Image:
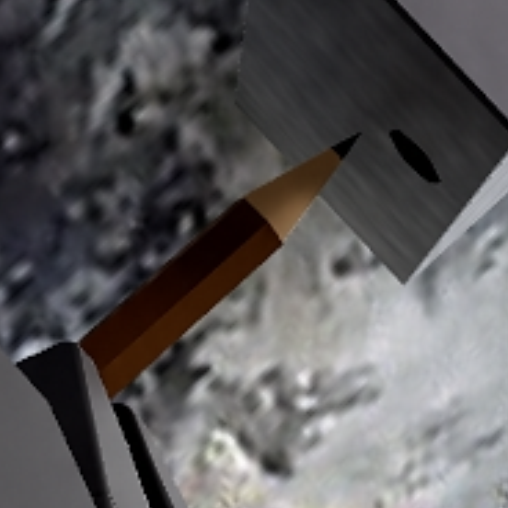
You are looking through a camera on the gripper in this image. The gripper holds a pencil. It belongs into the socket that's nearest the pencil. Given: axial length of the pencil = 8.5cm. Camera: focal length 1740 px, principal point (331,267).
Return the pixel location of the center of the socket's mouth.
(414,157)
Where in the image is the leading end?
(362,131)
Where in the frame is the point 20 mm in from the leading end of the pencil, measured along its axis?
(226,252)
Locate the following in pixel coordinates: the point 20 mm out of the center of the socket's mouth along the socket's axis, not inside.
(277,279)
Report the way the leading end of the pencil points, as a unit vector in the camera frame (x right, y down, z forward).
[0.73, -0.66, 0.19]
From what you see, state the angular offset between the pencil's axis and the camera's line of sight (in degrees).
75
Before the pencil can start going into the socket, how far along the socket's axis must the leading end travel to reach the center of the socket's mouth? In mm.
1.7 mm
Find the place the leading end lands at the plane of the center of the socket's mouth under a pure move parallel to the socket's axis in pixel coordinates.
(373,121)
